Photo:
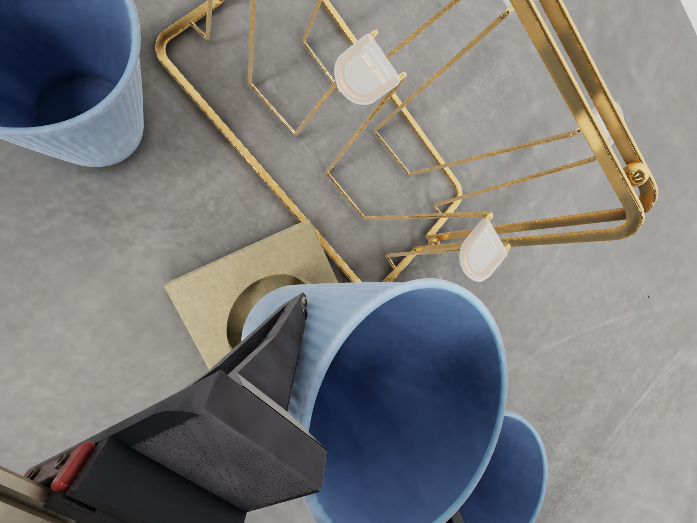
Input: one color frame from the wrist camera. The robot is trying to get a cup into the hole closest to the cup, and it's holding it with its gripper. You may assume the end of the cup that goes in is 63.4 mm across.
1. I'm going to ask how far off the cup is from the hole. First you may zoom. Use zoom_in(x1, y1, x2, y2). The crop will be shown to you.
zoom_in(170, 160, 500, 490)
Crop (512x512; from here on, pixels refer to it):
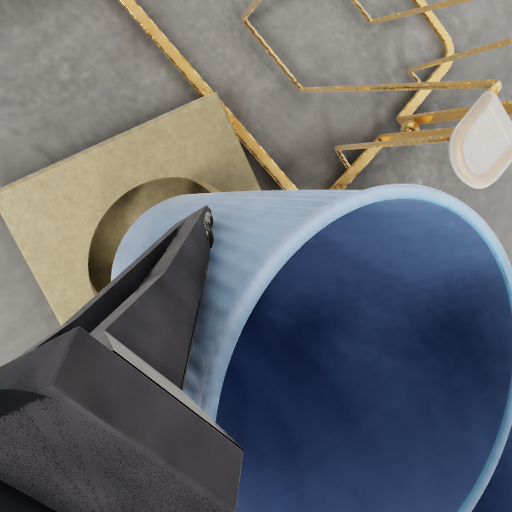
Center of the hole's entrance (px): (173, 258)
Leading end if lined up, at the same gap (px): (184, 268)
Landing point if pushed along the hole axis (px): (176, 260)

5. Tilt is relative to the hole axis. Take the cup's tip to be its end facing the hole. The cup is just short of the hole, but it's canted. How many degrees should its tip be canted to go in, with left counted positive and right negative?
-10°

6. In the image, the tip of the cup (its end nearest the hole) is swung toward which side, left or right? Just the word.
left
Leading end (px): (188, 271)
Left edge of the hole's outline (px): (87, 264)
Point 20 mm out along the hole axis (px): (184, 268)
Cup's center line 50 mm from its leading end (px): (255, 311)

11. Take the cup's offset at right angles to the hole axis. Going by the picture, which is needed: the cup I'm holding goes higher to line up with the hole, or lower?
higher

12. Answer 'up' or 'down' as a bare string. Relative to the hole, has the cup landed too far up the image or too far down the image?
down
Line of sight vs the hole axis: 15°

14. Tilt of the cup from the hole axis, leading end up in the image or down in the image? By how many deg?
Up, 3°
